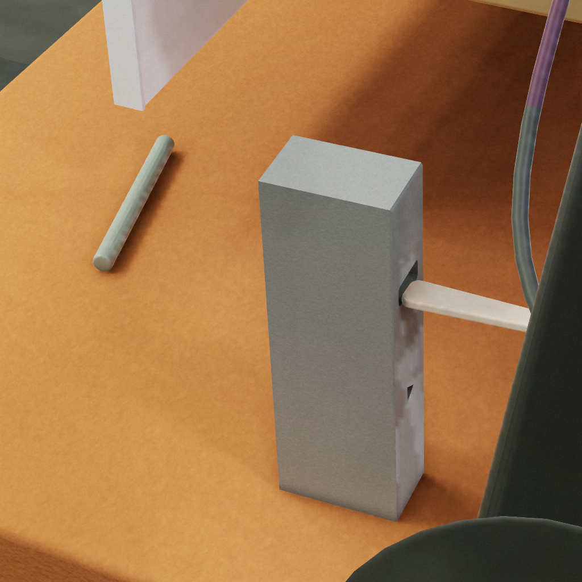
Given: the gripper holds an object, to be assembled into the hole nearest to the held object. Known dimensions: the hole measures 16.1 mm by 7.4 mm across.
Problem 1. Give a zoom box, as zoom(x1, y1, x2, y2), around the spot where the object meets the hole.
zoom(370, 210, 540, 380)
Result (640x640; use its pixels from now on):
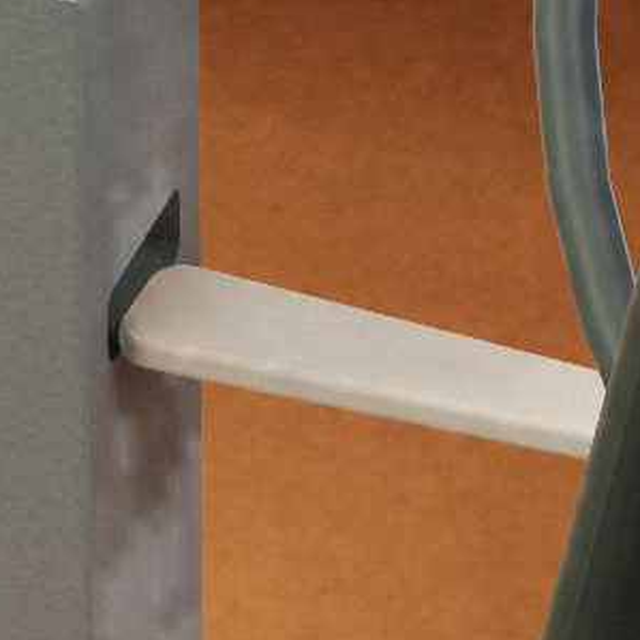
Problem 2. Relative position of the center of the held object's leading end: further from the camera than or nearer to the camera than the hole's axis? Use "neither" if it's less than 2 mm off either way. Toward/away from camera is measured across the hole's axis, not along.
neither
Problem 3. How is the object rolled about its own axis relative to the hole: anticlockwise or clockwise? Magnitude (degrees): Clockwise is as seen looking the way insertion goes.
3 degrees clockwise
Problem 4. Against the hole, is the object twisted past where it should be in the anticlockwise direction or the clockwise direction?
clockwise
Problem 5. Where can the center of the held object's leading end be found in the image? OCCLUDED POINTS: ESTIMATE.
(135, 308)
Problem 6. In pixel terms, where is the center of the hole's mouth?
(144, 275)
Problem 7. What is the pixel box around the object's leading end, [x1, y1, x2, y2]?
[110, 257, 160, 360]
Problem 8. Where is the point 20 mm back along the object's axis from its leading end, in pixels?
(367, 363)
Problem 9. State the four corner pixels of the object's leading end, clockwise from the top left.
(160, 257), (160, 287), (110, 360), (110, 330)
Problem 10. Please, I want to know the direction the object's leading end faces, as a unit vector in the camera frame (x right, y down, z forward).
[-0.91, -0.22, 0.36]
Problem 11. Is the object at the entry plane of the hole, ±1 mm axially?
Yes
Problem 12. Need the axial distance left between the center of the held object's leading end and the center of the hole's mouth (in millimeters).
0.1
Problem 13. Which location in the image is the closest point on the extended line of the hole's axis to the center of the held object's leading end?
(145, 275)
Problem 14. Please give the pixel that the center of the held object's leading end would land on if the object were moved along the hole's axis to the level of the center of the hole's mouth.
(134, 308)
